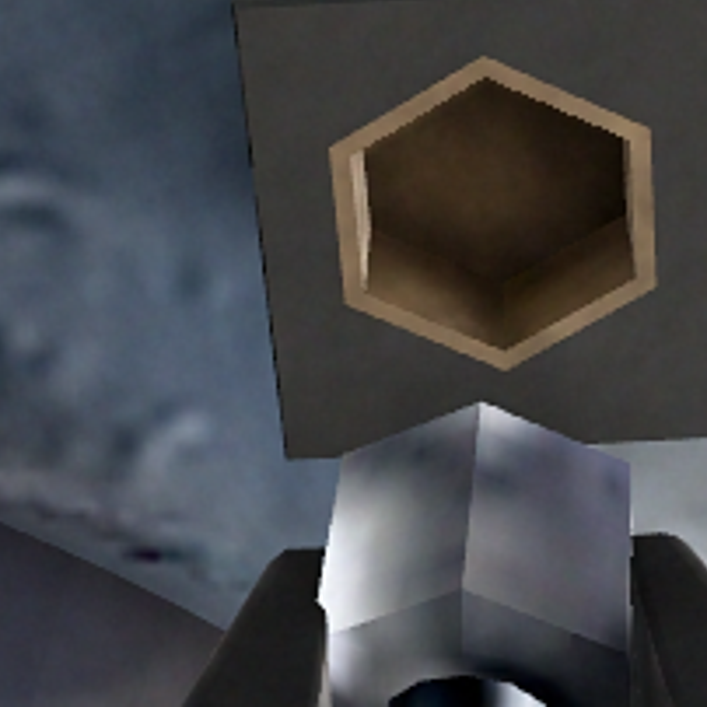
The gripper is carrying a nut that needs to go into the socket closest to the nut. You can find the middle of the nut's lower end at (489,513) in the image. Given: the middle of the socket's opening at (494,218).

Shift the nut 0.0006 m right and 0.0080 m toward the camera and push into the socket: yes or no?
No. Tilt the nut's tail end 5° right and 13° toward the camera, pivoting on its leading end. Then make that move, and push it straight in.
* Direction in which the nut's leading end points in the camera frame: [0.09, -0.55, 0.83]
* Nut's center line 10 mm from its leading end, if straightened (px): (491,652)
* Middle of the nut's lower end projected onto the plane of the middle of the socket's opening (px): (487,334)
